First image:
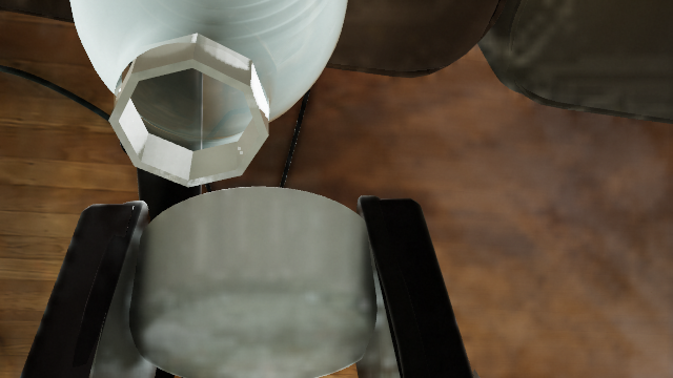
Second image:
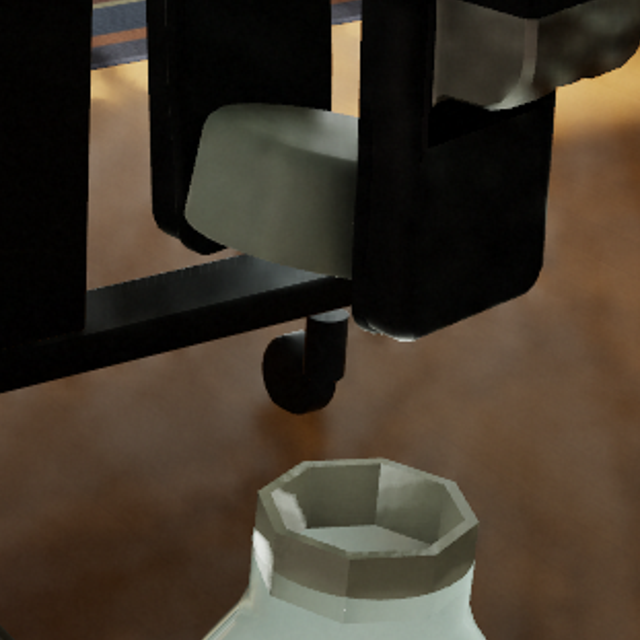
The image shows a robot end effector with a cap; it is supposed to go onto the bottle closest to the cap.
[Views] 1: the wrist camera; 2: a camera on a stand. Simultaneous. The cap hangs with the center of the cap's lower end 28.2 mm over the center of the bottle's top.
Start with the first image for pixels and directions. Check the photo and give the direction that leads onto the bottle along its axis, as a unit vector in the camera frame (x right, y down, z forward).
[-0.09, -0.65, 0.75]
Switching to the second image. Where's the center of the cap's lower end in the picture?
(315, 241)
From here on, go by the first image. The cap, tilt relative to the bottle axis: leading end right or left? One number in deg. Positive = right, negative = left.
-1
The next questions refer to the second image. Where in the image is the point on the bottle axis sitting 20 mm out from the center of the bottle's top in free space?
(382, 342)
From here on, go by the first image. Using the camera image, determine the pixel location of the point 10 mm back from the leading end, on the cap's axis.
(259, 329)
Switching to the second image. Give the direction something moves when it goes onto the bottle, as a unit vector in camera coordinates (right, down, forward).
[0.01, 0.87, 0.50]
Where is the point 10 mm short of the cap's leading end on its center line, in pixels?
(337, 152)
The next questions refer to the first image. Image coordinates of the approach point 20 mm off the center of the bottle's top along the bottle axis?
(177, 214)
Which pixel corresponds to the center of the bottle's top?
(190, 128)
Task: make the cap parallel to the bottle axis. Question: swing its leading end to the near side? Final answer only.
no
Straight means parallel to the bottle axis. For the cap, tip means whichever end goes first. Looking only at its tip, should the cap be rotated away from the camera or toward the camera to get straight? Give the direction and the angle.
Away from the camera, 12°
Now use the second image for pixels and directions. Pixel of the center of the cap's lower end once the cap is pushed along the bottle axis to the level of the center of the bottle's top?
(298, 469)
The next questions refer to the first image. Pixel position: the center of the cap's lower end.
(260, 255)
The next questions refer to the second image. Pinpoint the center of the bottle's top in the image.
(366, 505)
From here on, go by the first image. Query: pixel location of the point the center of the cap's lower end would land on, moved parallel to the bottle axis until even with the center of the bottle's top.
(260, 126)
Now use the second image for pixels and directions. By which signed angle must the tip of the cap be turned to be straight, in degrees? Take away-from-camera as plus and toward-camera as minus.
+8°
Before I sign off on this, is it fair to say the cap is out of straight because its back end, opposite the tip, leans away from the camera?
Yes
